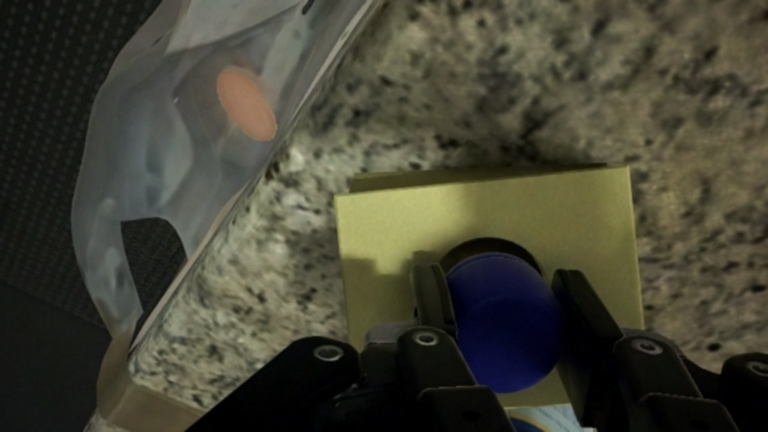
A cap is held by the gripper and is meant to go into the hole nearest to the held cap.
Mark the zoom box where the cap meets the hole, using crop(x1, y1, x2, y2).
crop(370, 170, 600, 400)
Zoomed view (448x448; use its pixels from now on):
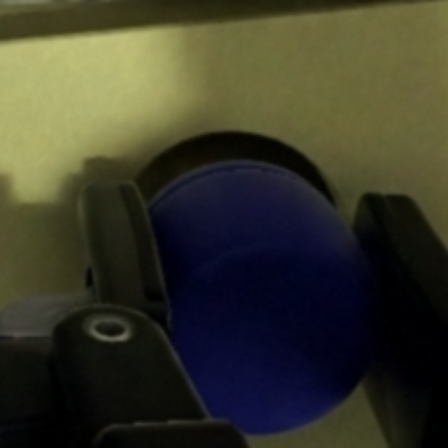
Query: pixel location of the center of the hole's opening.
[231, 252]
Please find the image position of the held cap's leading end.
[231, 256]
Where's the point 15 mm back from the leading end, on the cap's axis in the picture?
[252, 307]
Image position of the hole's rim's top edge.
[231, 130]
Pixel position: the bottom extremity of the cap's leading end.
[225, 351]
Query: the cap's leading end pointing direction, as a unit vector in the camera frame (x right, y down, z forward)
[-0.02, -0.31, 0.95]
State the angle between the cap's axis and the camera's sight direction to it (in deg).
28
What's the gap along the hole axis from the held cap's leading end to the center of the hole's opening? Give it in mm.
Can't tell exactly when looking along the axis: probably 0 to 15 mm. A side view would help.
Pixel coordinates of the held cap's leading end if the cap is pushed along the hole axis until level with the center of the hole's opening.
[230, 250]
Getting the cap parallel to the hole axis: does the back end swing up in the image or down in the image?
Up
